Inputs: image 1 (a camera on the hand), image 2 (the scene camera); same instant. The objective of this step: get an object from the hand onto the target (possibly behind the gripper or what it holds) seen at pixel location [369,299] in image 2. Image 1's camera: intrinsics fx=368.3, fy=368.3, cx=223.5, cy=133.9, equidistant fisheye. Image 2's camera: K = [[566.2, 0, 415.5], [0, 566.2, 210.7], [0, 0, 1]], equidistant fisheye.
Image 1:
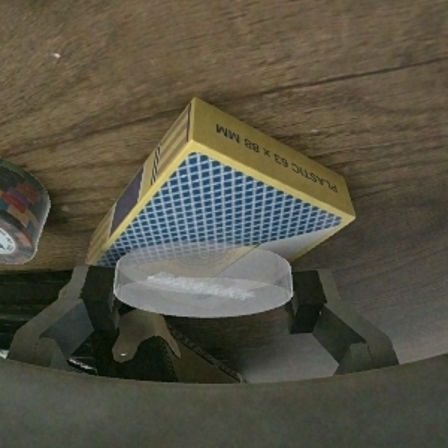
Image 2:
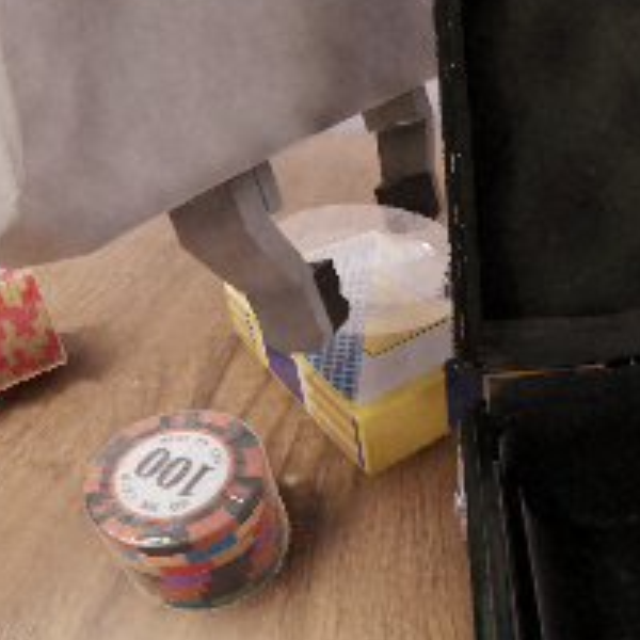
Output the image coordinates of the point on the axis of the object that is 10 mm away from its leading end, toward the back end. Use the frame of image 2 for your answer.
(365, 246)
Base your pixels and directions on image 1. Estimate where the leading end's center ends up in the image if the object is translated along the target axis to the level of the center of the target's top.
(203, 253)
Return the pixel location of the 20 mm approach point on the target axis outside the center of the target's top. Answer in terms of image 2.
(362, 240)
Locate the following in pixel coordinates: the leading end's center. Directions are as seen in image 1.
(203, 273)
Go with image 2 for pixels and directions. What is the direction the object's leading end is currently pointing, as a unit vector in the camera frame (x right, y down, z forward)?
[-0.10, 0.91, 0.41]
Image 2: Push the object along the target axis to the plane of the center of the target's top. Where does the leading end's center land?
(366, 299)
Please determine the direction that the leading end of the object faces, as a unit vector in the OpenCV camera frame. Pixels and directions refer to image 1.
[-0.01, -0.78, 0.63]
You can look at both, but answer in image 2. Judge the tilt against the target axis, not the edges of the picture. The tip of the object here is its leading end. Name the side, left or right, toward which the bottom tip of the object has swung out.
left
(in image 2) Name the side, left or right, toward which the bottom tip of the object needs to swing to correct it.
right
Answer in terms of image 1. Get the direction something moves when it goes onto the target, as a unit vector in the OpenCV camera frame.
[-0.02, -0.65, 0.76]
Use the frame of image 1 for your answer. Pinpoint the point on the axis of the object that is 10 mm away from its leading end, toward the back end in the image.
(203, 300)
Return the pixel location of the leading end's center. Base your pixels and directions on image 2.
(363, 275)
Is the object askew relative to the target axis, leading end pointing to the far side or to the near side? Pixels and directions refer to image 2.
far side
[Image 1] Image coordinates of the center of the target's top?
(204, 254)
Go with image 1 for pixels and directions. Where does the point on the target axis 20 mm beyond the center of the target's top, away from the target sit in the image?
(203, 304)
